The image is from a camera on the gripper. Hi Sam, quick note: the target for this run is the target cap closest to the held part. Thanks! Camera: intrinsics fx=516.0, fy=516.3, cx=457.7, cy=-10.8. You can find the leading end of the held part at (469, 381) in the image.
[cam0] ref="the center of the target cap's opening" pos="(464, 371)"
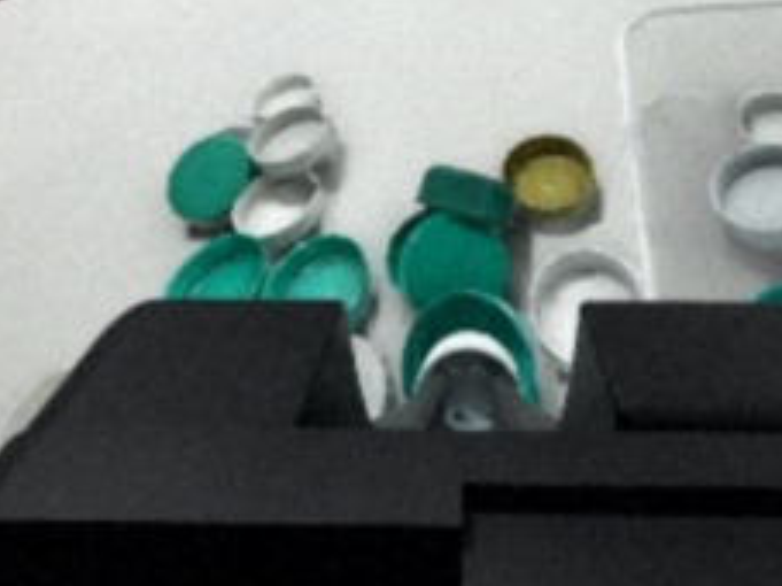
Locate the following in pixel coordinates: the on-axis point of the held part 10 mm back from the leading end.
(468, 407)
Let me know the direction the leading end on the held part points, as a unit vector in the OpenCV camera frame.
[0.05, 0.11, 0.99]
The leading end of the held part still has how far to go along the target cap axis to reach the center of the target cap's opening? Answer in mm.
Can't tell exactly from this far: probably 7 to 27 mm. A closer look would settle it.
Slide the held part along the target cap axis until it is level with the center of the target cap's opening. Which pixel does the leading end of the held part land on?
(484, 365)
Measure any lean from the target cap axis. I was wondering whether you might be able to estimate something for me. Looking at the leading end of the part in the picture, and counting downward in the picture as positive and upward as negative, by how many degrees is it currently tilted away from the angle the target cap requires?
-17°
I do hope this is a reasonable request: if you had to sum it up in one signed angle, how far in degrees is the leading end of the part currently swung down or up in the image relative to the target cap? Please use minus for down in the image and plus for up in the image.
+17°
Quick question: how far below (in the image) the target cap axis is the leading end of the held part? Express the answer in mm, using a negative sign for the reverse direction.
-2.0
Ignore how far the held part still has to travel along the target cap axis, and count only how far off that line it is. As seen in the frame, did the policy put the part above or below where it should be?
Above
